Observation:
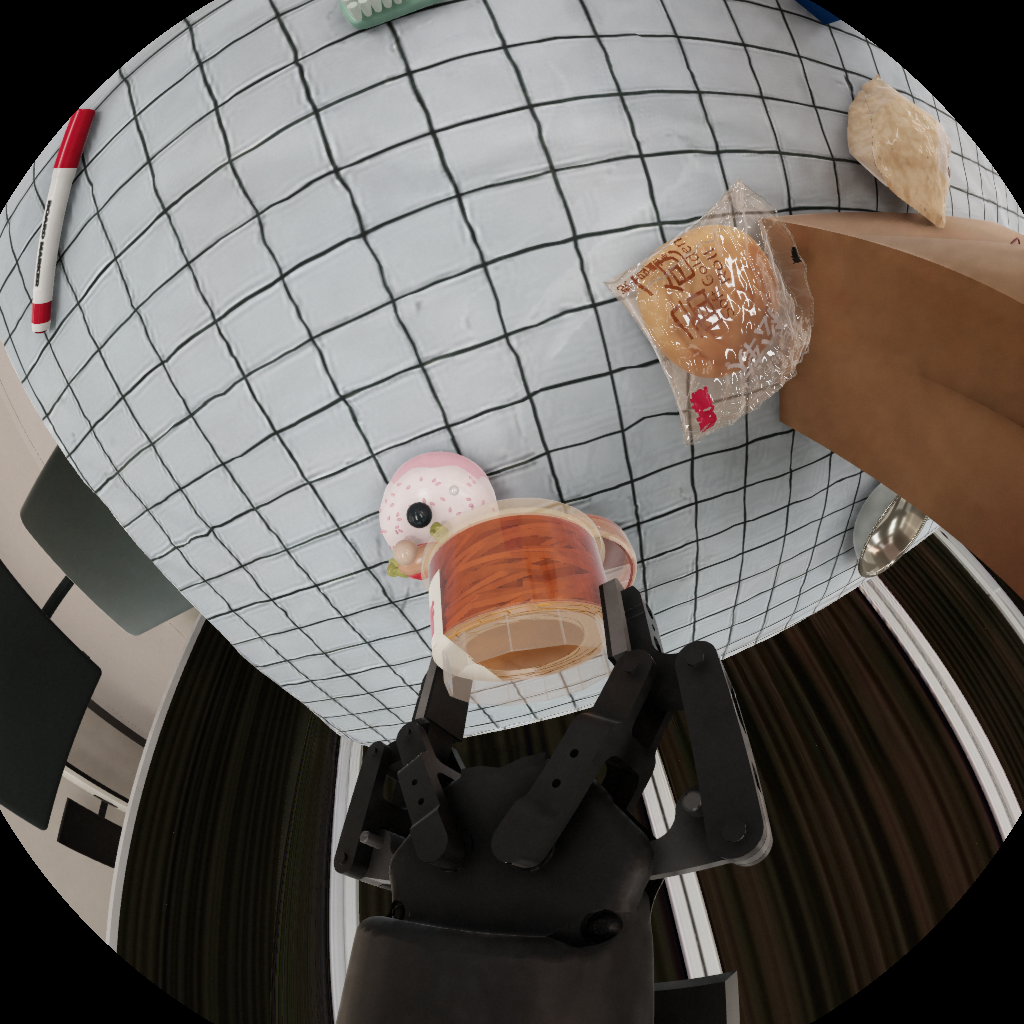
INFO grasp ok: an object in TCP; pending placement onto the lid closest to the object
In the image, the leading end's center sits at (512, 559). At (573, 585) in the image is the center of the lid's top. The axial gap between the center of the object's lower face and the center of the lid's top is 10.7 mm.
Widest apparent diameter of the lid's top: 135 px
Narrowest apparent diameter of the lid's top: 90 px
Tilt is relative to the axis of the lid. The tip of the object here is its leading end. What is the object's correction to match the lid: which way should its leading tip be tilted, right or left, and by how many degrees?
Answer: Left, 2 degrees
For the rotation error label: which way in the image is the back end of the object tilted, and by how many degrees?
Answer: Left, 2°
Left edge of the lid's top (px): (507, 602)
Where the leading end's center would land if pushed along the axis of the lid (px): (510, 545)
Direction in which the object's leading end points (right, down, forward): [-0.13, -0.73, 0.67]
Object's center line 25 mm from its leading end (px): (520, 606)
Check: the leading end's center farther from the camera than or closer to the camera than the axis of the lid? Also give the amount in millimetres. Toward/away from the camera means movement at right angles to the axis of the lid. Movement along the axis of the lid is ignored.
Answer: 40 mm closer
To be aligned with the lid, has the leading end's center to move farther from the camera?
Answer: Yes
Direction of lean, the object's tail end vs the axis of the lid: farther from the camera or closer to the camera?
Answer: Farther
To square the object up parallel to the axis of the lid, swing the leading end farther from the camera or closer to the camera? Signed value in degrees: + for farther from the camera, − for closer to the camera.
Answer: 11
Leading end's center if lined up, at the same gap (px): (578, 599)
